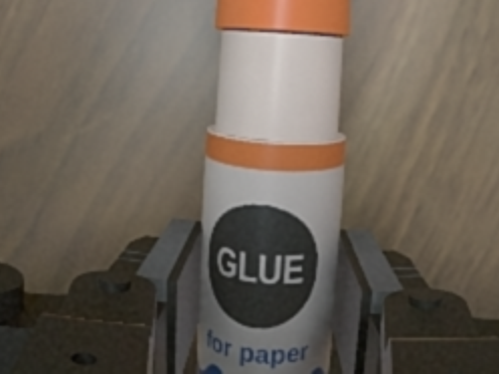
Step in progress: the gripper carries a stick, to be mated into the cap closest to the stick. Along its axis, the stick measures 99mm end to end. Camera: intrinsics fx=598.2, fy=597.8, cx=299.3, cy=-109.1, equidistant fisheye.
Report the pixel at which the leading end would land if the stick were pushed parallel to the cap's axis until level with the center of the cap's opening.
(282, 32)

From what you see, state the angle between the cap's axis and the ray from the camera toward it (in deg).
88°

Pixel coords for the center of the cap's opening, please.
(282, 33)

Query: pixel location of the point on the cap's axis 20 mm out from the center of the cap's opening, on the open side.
(277, 128)

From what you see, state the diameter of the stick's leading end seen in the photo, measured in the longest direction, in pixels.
121 px

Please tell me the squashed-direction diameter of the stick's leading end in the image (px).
4 px

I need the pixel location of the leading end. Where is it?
(282, 35)

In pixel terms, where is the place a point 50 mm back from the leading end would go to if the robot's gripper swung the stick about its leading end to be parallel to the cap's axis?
(270, 268)

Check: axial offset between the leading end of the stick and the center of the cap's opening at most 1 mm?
Yes

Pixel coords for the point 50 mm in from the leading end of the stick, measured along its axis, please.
(268, 268)

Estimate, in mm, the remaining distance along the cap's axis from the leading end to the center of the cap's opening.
1 mm

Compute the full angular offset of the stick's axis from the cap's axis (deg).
0°
